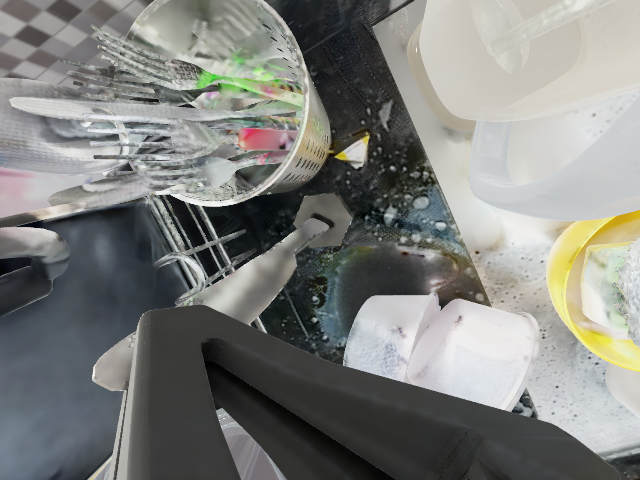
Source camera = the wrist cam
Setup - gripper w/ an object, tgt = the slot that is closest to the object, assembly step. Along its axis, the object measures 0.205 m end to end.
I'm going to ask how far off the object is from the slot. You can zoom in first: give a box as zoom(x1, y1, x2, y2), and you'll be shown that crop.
zoom(280, 170, 380, 270)
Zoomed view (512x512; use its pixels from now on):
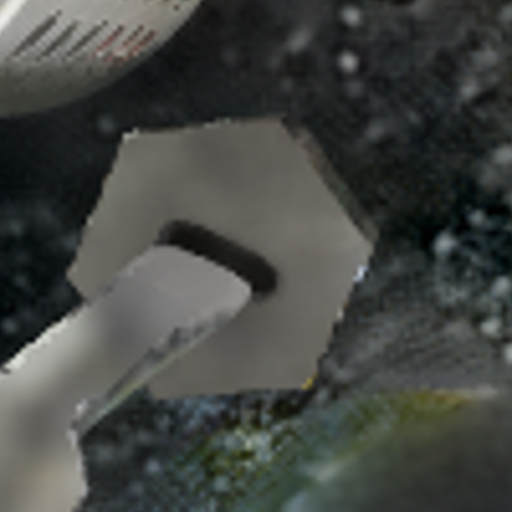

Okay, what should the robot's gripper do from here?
It's lined up and straight, so guide it straight in.
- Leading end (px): (208, 267)
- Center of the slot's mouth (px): (216, 262)
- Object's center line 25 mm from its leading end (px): (182, 290)
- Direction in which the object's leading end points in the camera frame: [0.16, -0.20, 0.97]
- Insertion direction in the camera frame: [0.15, -0.18, 0.97]
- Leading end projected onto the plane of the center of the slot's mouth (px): (223, 255)
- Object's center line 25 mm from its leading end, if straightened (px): (183, 287)
